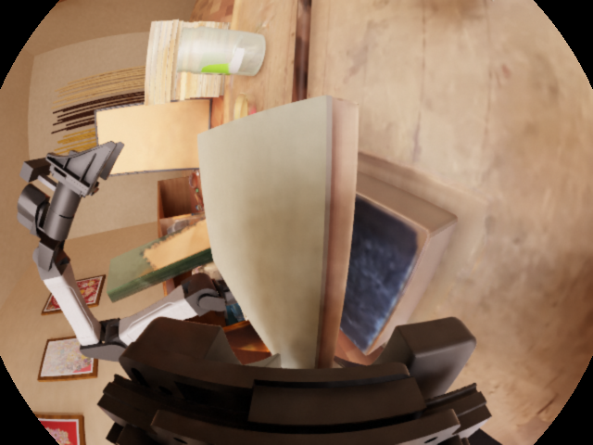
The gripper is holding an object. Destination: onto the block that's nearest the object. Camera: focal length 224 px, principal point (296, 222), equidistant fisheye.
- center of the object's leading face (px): (245, 229)
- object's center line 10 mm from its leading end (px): (233, 232)
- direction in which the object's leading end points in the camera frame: [0.84, -0.21, 0.51]
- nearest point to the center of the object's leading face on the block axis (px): (245, 228)
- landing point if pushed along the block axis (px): (285, 221)

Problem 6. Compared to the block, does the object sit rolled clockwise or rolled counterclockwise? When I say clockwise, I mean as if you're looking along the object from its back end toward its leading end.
counterclockwise

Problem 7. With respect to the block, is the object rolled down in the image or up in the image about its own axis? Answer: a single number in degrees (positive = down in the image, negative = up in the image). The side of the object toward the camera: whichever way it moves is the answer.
-8

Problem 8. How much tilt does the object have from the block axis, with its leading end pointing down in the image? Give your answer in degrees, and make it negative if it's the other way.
-2

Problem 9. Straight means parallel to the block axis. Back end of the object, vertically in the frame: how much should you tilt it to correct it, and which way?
2°, up

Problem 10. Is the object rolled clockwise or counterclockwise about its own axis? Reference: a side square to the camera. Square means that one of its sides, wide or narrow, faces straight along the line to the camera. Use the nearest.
clockwise

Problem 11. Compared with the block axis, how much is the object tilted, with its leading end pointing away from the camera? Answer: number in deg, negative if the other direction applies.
-1

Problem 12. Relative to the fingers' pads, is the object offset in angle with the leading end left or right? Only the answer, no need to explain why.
right
